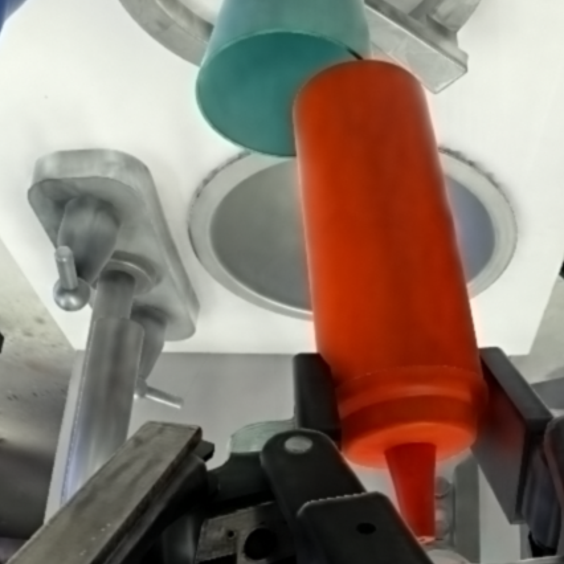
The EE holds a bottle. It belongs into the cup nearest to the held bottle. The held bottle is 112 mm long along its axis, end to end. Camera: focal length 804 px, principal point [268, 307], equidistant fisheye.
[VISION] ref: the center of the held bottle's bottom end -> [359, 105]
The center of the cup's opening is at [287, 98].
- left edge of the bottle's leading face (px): [292, 108]
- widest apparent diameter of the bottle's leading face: 134 px
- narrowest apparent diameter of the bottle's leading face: 92 px
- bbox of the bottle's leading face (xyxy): [292, 56, 425, 149]
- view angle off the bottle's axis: 47°
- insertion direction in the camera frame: [0.07, -0.87, 0.50]
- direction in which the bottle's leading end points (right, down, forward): [-0.05, -0.87, 0.49]
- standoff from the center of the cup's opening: 2.4 mm
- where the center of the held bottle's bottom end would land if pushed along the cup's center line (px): [359, 99]
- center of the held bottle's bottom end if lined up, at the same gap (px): [286, 105]

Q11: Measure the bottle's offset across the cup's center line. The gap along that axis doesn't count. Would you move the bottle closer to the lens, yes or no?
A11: No

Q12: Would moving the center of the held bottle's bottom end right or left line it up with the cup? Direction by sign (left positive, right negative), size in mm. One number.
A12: 18.9

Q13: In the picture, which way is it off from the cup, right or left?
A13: right

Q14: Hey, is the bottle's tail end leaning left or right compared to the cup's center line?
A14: right

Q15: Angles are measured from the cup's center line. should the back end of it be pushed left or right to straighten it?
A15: left
